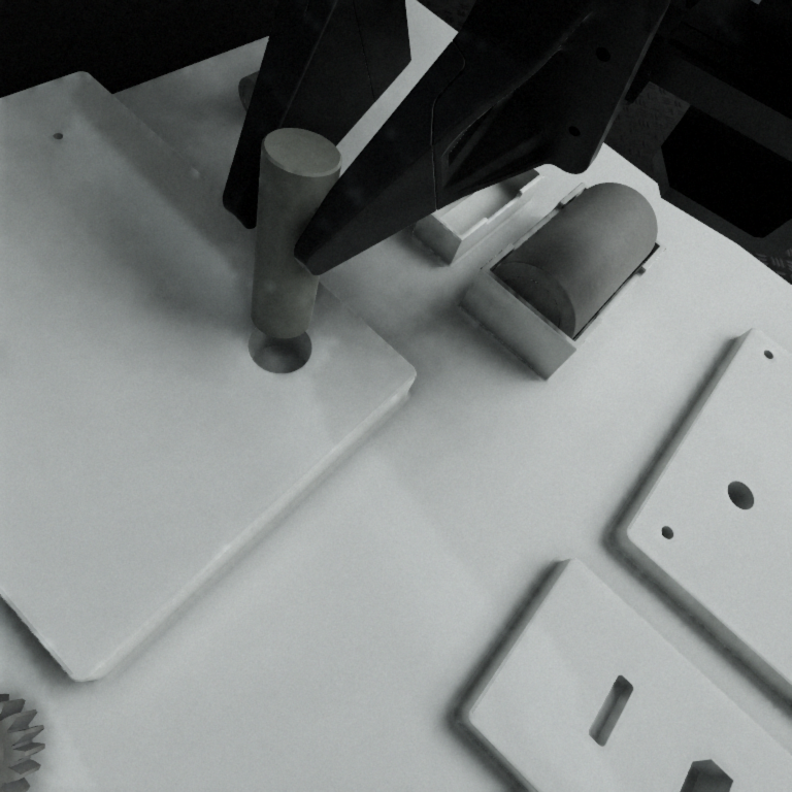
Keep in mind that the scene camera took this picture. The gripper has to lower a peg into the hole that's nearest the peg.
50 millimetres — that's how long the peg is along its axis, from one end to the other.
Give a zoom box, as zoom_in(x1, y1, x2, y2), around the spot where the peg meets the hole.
zoom_in(90, 130, 430, 470)
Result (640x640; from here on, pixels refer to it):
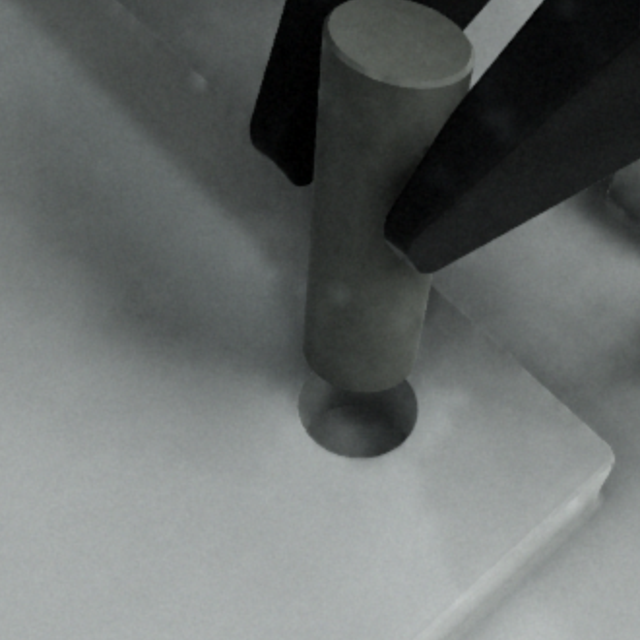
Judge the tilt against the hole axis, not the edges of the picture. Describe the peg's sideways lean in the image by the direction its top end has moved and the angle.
Right, 3°
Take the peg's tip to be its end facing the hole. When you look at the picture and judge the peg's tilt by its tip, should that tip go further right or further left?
The tip should go further right.
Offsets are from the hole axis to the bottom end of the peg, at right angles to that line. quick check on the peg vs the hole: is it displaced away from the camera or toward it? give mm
away from the camera, 7.5 mm
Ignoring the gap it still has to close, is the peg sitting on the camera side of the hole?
No
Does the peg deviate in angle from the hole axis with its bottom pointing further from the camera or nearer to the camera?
Nearer
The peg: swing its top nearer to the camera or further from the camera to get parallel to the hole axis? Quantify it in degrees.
Nearer, 8 degrees
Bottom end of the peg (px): (359, 352)
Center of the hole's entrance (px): (358, 406)
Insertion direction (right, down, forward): [-0.22, 0.44, 0.87]
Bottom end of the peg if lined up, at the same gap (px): (359, 395)
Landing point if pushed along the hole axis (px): (359, 363)
